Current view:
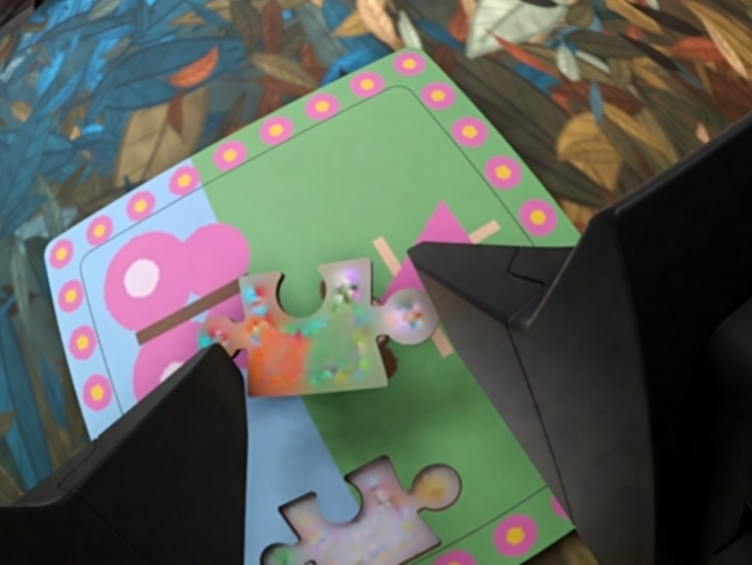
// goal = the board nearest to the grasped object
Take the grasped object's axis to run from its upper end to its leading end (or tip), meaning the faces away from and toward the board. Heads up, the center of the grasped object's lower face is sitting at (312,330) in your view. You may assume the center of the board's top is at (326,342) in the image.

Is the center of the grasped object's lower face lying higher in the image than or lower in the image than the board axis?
lower

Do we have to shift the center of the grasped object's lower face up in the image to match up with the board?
yes

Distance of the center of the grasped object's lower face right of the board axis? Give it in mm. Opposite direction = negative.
0

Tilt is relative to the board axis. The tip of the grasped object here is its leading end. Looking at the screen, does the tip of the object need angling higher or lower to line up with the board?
Lower

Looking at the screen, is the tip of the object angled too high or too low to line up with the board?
Too high

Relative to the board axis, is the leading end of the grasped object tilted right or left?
right

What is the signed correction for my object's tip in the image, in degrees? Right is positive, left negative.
-6°
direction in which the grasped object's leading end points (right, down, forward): [0.28, 0.30, 0.91]

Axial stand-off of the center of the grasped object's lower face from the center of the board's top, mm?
Hard to tell when looking along the axis: probably 18 to 31 mm. A side view would help.
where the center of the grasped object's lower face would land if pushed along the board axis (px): (327,346)
